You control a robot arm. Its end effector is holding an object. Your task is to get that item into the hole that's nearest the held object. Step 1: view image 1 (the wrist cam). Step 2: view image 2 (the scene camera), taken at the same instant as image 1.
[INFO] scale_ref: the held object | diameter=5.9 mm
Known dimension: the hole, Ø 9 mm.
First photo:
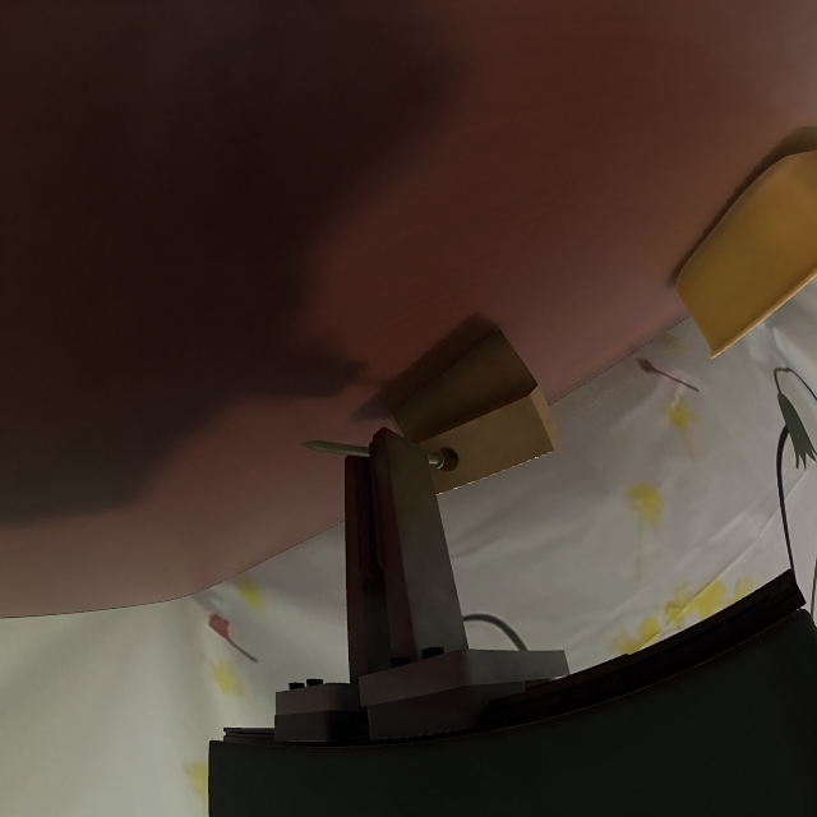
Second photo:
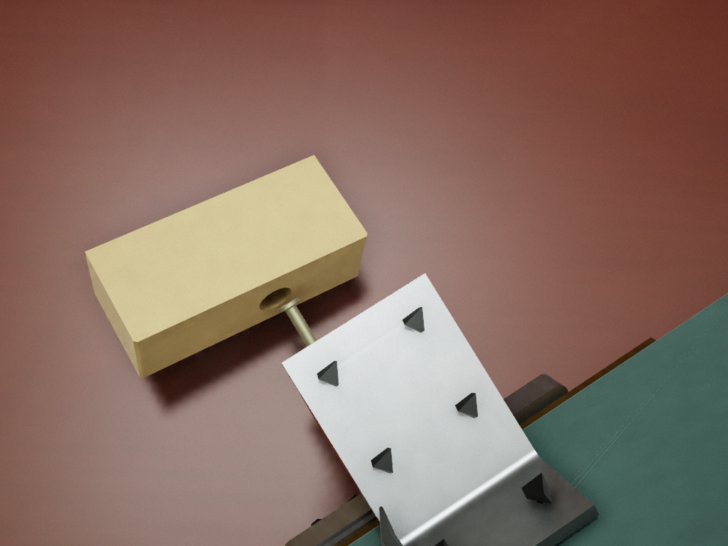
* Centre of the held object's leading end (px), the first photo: x=437, y=460
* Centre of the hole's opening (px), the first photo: x=446, y=459
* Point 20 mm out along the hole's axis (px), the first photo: x=426, y=477
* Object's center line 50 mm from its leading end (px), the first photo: x=329, y=447
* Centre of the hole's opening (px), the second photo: x=275, y=299
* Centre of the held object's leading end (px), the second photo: x=287, y=303
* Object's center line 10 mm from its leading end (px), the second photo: x=308, y=337
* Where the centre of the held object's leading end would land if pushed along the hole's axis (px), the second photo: x=283, y=297
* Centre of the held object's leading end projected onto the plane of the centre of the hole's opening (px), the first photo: x=439, y=458

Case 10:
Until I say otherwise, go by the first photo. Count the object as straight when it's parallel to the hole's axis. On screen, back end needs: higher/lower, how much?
Lower, 18°

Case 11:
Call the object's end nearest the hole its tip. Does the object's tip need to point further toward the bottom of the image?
No

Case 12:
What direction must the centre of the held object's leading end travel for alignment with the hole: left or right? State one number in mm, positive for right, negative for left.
2.8

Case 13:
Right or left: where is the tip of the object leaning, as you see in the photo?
right

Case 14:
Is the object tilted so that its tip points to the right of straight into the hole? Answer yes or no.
yes
